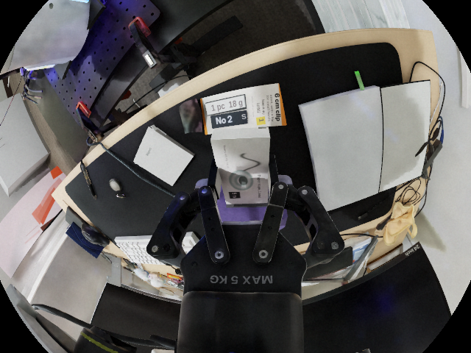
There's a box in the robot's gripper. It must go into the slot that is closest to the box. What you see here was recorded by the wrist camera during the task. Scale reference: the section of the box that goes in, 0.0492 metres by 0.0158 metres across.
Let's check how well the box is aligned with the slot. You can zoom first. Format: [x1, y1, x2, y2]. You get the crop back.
[160, 100, 290, 230]
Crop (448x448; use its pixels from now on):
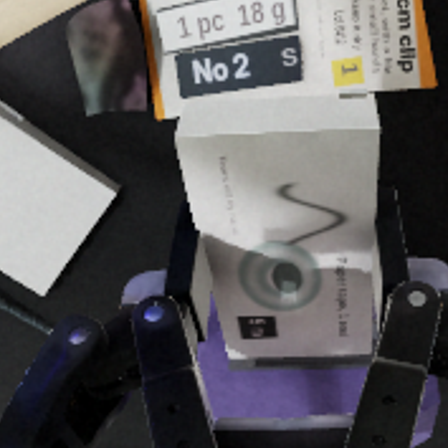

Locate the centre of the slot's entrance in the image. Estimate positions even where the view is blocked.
(314, 344)

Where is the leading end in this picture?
(299, 338)

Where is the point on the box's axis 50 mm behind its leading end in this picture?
(290, 237)

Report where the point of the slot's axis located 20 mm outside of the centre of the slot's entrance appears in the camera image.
(311, 311)

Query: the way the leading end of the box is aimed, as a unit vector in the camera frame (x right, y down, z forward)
[0.10, 0.68, 0.73]

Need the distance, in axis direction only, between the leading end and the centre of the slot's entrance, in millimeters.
7.1 mm

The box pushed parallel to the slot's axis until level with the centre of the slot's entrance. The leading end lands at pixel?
(301, 350)

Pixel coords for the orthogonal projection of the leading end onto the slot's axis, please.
(313, 333)

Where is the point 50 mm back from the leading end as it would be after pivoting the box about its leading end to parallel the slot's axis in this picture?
(288, 240)

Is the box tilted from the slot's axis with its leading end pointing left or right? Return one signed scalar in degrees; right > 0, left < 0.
-1

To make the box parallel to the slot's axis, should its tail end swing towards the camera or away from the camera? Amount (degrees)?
towards, 1°

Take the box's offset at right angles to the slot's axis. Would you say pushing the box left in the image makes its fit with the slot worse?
Yes

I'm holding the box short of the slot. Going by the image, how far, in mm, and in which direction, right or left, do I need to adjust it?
4.9 mm, right

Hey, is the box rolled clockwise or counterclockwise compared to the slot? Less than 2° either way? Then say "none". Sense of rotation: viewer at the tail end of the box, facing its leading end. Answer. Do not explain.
none

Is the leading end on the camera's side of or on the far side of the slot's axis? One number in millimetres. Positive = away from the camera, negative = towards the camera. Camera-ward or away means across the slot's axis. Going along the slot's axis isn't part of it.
-1.6
